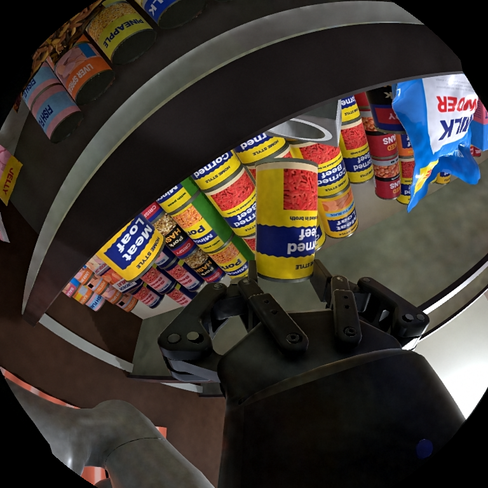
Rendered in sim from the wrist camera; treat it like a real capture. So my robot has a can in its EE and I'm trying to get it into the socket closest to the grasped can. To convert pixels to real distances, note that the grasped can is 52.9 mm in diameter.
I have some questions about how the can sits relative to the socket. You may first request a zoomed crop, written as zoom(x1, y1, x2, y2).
zoom(210, 90, 420, 300)
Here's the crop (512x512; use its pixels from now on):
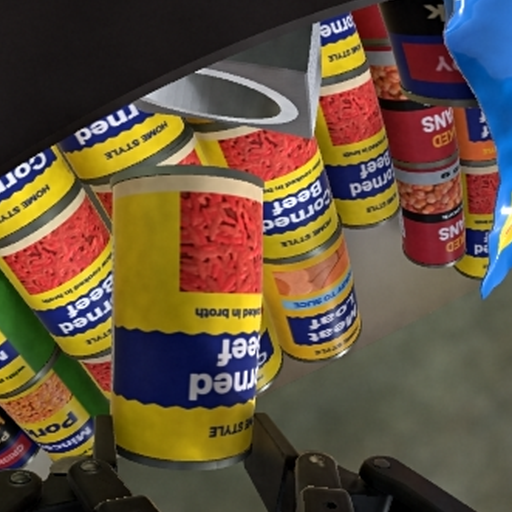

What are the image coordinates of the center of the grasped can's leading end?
(187,182)

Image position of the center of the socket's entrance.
(203,96)

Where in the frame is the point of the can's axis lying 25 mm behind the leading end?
(187,253)

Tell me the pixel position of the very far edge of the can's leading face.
(186,195)

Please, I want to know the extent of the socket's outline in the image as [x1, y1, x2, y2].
[126, 70, 280, 119]

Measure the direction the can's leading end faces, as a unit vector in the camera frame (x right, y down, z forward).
[0.00, -0.98, -0.21]

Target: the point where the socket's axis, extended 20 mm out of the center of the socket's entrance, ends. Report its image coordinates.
(194,150)

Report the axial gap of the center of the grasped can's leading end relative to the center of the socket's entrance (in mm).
31.6 mm

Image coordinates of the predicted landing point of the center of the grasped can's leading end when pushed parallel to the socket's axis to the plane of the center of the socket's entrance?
(202,96)

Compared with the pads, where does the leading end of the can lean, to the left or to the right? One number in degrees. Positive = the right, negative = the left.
1

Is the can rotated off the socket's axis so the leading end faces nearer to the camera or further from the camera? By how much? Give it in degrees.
Further, 7 deg

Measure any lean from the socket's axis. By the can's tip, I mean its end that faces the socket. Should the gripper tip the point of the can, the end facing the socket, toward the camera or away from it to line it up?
Toward the camera

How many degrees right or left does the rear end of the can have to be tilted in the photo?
11° left.

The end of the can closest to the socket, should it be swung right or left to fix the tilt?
It should be swung right.

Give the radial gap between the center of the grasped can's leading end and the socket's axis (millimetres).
0.5 mm
